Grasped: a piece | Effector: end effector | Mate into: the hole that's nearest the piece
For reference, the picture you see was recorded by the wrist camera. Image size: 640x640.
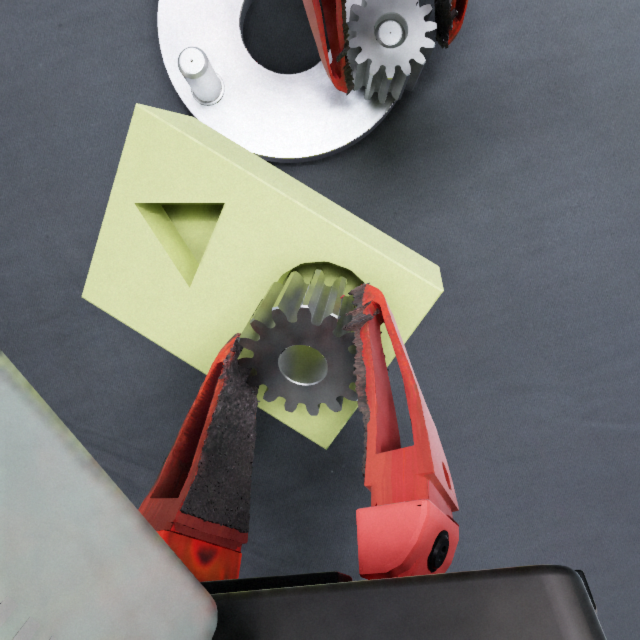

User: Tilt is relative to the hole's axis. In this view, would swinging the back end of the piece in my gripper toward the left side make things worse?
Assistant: No
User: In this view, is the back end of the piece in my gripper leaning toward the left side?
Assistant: No
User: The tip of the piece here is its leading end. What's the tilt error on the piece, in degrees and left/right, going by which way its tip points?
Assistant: 4° left
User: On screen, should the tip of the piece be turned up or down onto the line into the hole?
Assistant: down
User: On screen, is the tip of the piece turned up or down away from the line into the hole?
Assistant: up
